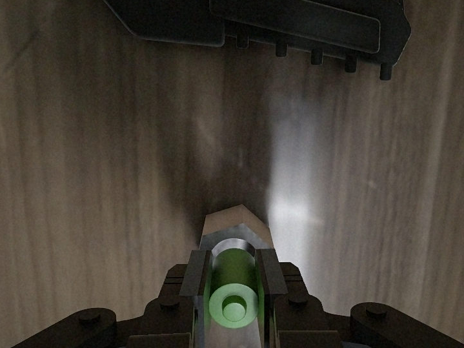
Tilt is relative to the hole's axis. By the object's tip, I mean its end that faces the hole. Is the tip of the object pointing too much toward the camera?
Yes
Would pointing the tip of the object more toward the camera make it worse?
Yes
